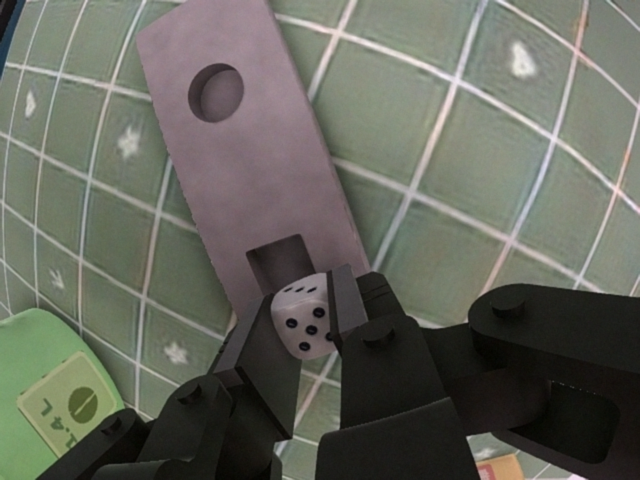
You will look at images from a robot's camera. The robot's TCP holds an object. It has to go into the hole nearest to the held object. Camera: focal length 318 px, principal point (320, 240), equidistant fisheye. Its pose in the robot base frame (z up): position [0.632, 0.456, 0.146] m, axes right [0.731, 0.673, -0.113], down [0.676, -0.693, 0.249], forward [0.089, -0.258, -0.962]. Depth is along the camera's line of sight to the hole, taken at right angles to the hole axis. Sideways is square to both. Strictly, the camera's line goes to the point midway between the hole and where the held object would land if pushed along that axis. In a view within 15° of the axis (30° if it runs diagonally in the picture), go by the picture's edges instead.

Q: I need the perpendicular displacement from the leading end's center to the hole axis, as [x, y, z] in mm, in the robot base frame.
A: [-11.9, -7.0, 0.0]
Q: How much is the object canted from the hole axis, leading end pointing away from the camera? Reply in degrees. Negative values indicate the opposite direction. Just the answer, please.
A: 3.6
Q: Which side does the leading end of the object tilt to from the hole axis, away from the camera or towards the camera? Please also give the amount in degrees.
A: away, 3.6°
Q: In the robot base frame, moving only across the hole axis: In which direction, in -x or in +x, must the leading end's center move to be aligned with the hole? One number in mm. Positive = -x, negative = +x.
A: 12
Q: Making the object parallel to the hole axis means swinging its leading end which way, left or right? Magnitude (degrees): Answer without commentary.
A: right, 4.9°
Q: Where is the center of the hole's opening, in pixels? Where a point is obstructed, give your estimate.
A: (283, 270)
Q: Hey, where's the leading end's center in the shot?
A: (313, 302)
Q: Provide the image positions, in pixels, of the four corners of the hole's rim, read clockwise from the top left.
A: (244, 252), (300, 232), (322, 289), (267, 305)
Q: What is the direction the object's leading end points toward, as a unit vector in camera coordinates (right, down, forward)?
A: [0.01, -0.23, 0.97]
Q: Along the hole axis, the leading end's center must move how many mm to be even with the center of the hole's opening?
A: 19 mm
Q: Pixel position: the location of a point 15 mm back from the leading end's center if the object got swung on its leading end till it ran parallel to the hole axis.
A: (305, 327)
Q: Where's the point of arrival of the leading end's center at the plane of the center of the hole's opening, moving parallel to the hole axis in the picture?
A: (320, 280)
